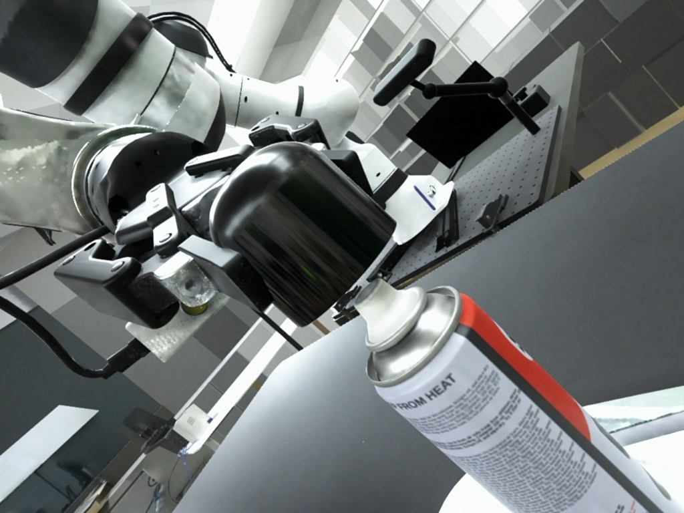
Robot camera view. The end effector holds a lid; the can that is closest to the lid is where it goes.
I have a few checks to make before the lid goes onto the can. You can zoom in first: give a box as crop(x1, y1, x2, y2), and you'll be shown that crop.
crop(200, 160, 420, 380)
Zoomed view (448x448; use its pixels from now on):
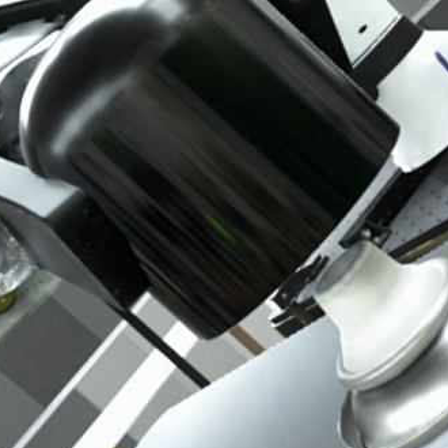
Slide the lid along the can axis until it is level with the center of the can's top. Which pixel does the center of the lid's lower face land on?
(342, 271)
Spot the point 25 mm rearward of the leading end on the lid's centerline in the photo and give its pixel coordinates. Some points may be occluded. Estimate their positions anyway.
(198, 137)
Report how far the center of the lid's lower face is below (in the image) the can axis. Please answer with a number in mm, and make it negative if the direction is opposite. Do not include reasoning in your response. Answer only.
0
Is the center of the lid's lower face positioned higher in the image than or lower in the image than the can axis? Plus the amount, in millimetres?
0 mm
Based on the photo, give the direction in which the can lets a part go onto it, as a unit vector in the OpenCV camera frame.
[0.72, 0.68, 0.11]
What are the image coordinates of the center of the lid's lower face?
(298, 230)
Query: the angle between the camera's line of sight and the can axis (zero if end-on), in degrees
77°
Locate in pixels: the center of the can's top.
(338, 267)
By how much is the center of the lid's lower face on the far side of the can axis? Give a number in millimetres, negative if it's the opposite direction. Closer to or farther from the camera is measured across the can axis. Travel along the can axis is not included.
-5
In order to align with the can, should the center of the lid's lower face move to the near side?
no
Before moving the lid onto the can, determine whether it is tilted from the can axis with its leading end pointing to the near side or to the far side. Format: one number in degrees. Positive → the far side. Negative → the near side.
0
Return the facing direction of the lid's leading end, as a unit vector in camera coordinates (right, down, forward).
[0.73, 0.68, 0.11]
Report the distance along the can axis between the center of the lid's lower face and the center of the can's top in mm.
12 mm
